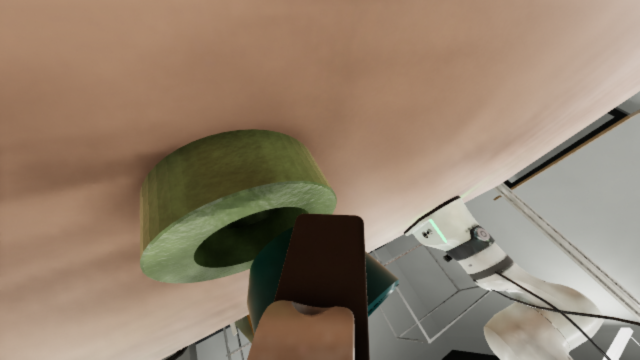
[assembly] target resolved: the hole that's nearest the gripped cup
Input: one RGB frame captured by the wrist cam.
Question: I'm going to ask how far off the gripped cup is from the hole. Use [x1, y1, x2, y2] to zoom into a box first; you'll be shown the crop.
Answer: [160, 80, 420, 340]
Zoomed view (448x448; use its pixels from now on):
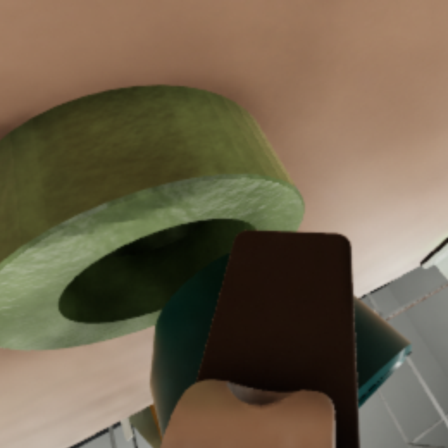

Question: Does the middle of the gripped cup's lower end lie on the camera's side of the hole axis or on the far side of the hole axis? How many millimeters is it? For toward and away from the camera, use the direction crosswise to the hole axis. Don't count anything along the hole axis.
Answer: Far side, 2 mm

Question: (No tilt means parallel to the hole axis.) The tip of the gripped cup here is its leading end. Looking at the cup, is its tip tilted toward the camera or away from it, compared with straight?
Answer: away

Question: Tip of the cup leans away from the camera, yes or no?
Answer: Yes

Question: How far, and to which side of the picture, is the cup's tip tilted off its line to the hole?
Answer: 10° to the left

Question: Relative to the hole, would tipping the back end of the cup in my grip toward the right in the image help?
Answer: No

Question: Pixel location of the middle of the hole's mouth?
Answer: (171, 274)

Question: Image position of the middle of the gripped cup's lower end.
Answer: (224, 296)

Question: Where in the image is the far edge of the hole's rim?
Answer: (184, 300)

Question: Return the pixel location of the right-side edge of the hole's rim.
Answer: (258, 238)

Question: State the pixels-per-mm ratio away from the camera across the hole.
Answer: 1.2

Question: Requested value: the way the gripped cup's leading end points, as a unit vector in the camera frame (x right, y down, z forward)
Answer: [-0.59, -0.58, 0.56]

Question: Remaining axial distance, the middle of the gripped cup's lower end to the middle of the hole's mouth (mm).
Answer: 12 mm

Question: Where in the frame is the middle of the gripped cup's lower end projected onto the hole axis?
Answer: (183, 313)

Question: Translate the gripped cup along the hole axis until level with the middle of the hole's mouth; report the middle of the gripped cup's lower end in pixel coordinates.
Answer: (210, 261)
